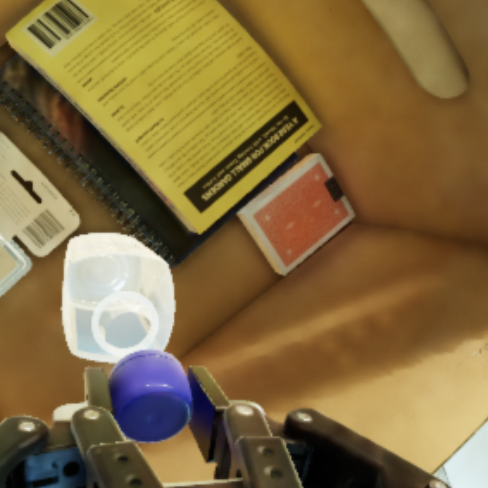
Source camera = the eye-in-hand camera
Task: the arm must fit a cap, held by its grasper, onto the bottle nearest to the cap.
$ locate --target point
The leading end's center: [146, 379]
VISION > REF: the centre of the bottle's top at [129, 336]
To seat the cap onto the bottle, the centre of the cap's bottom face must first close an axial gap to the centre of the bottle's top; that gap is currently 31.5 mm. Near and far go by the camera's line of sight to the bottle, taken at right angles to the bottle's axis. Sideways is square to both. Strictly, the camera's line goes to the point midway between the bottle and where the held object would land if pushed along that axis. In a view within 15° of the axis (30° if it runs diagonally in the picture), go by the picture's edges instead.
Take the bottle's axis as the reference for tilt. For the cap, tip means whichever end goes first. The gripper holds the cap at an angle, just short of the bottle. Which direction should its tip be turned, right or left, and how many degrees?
Left, 6 degrees
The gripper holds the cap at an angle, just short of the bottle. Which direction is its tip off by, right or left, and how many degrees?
Right, 6 degrees
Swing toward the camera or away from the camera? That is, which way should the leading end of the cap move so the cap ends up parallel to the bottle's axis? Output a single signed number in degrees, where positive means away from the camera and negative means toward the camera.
14
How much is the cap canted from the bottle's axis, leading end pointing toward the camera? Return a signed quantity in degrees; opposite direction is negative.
14
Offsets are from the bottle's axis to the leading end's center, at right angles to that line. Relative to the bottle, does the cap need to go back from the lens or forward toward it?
Forward toward the lens, 7.7 mm.
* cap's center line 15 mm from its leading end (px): [151, 404]
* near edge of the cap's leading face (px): [133, 350]
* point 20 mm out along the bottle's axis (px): [136, 351]
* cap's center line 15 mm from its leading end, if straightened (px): [152, 395]
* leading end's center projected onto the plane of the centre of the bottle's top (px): [135, 351]
